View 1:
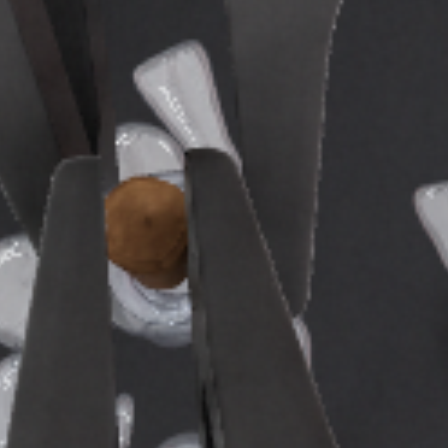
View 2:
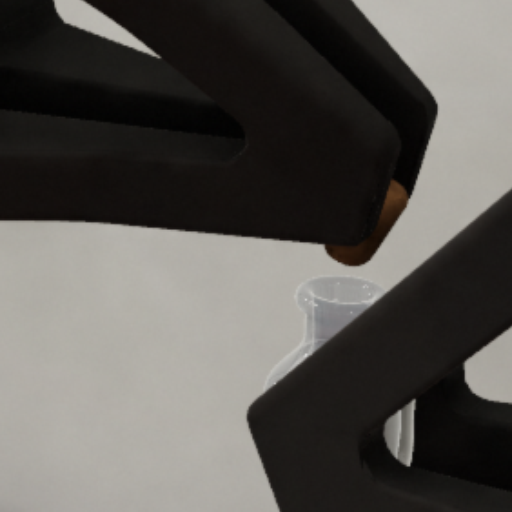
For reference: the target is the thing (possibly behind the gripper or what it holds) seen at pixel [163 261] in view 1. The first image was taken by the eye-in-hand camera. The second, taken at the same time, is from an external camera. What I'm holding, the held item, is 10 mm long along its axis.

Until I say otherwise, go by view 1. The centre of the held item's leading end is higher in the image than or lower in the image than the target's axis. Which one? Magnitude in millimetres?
0.3 mm higher

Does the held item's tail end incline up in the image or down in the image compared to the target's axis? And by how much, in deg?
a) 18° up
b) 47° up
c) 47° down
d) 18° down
a

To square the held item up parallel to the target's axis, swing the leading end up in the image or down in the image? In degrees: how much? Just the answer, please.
18° up

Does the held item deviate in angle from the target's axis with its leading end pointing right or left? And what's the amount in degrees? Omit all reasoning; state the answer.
2° right
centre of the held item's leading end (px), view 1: [163, 260]
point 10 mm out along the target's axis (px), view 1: [146, 266]
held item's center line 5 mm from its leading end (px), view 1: [153, 242]
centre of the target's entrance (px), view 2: [343, 290]
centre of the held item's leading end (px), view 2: [344, 255]
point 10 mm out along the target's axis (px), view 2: [347, 205]
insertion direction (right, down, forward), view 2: [-0.01, 0.98, 0.21]
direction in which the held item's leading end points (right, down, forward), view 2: [-0.26, 0.89, 0.37]
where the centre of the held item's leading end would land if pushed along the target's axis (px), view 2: [342, 292]
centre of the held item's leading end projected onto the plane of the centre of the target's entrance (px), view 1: [170, 258]
